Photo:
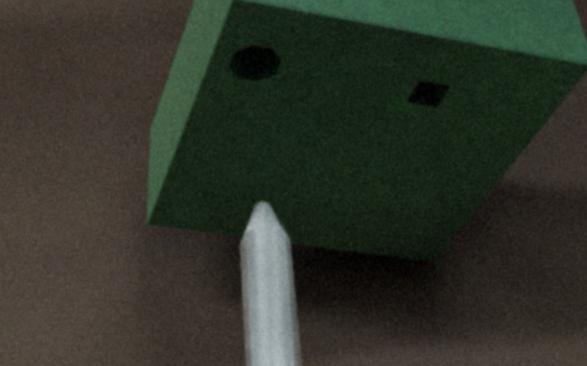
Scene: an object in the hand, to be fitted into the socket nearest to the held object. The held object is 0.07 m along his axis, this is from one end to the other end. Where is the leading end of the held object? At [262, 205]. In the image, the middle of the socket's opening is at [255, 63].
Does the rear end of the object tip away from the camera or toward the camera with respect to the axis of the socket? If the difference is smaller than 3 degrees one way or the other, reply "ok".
Toward
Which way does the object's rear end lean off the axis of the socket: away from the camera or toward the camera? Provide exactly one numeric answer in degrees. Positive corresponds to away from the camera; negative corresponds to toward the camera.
-4
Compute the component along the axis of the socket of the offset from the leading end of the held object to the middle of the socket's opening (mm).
32.2 mm
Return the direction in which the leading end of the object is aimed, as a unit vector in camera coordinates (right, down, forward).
[-0.04, -0.72, 0.69]
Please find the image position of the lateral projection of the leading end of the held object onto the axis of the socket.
[262, 215]
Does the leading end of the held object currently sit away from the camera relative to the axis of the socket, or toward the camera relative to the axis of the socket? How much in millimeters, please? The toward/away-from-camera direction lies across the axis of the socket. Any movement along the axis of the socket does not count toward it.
Toward, 2.8 mm
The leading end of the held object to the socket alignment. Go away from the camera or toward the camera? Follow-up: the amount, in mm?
Away, 2.8 mm
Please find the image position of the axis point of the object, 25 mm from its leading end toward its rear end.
[272, 347]
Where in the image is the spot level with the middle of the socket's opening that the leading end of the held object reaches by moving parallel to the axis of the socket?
[254, 53]
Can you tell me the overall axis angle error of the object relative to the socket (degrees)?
4 degrees
